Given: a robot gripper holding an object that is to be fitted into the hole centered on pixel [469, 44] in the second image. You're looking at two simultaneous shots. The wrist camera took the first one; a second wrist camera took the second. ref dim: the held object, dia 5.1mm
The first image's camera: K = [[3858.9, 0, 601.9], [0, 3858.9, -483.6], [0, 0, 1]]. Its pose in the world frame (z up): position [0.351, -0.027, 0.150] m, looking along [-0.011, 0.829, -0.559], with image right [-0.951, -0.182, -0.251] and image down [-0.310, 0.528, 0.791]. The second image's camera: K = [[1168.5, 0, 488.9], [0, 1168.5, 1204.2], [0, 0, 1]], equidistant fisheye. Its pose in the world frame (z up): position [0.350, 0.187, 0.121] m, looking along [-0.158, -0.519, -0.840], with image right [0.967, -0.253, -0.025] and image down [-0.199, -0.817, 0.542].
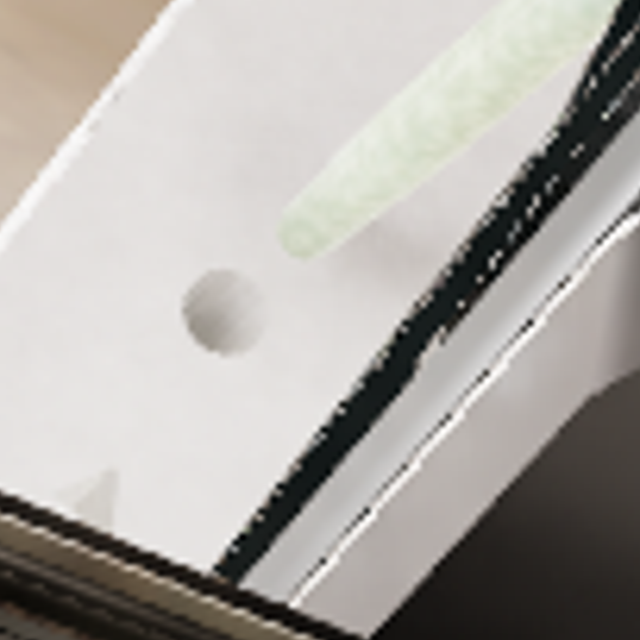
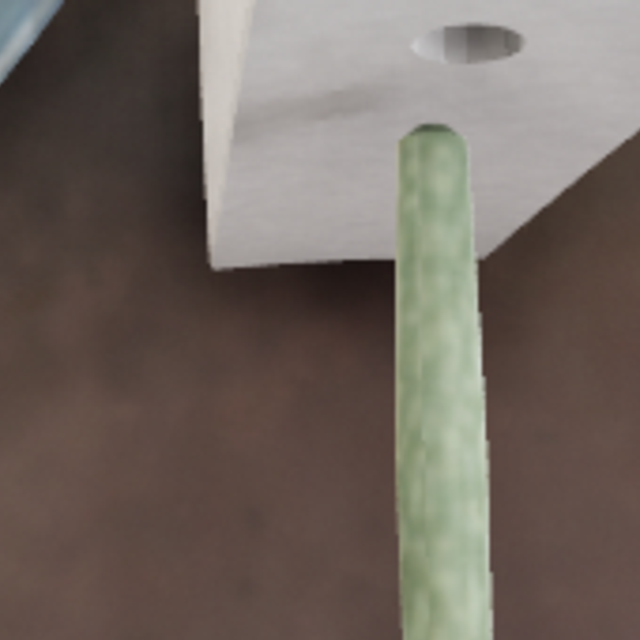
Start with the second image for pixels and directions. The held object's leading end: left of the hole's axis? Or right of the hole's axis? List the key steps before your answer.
Leading end at [431, 128], hole at [469, 44]
Gap along the axis ≈ 3.3 mm
Pushed straight in, it lands at [429, 81]
Its miss has a component of 41.7 px left
Scale that way ≈ 18.51 px/mm
Offset = 41.7 / 18.51 = 2.3 mm
Answer: Left

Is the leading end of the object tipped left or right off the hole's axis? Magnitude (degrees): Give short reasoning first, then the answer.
Leading end at [431, 128]
20 mm back along its center line: [440, 438]
If it were straight, that would be at [448, 438]
The difference has a component of 7.6 px left
At about 17.59 px/mm, that's 7.6 / 17.59 = 0.4 mm
Its tail end leans asin(0.4 / 20) = 1° that way, so its leading end points right
Answer: 1° right

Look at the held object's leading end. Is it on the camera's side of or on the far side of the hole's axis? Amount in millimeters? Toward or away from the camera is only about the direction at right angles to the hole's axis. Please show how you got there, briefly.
The second image: leading end at [431, 128], hole at [469, 44]
The first image: leading end at [300, 235], hole at [225, 312]
Let g be the gap along the axis, d the offset away from the second image's camera, and s the offset to the right in the second image
s ≈ -2.3 mm
In the second image it looks 5.3 mm out along the axis: 0.91 g + 0.41 d + 0.01 s = 5.3
In the first image it looks 6.9 mm out along the axis: 0.4 g + 0.84 d - 0.37 s = 6.9
Solving: g = 3.3 mm, d = 5.6 mm
Answer: 5.6 mm to the far side
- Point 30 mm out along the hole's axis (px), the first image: [375, 168]
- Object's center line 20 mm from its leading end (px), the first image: [406, 143]
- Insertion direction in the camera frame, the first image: [-0.38, 0.45, 0.81]
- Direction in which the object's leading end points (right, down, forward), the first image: [-0.39, 0.44, 0.81]
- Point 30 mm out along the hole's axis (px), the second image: [494, 547]
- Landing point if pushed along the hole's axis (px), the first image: [284, 250]

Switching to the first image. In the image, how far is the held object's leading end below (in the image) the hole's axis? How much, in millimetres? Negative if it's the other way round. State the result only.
-4.7
